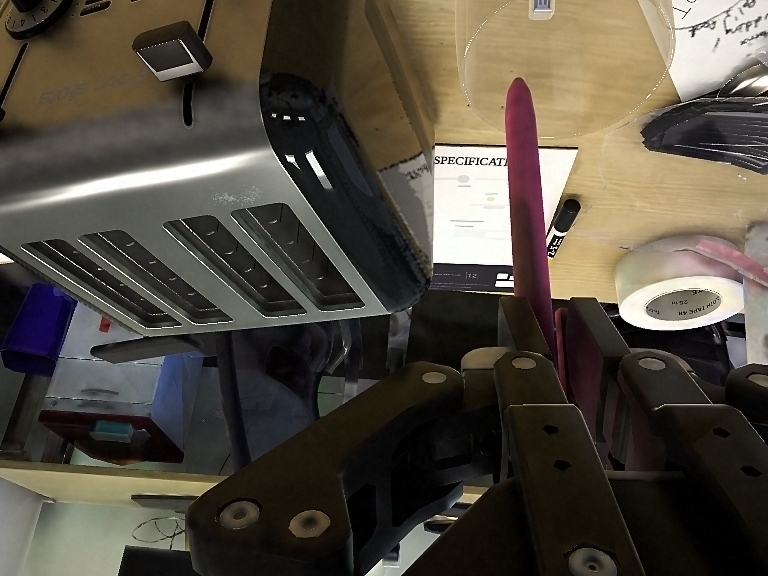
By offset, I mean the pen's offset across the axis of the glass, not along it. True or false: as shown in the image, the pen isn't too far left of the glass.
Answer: False
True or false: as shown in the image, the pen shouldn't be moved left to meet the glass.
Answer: True
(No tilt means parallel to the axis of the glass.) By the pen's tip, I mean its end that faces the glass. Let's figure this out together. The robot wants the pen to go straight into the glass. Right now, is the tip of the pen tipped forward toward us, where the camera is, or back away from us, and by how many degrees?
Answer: Forward toward us, 2 degrees.
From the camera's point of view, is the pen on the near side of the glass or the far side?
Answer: The near side.
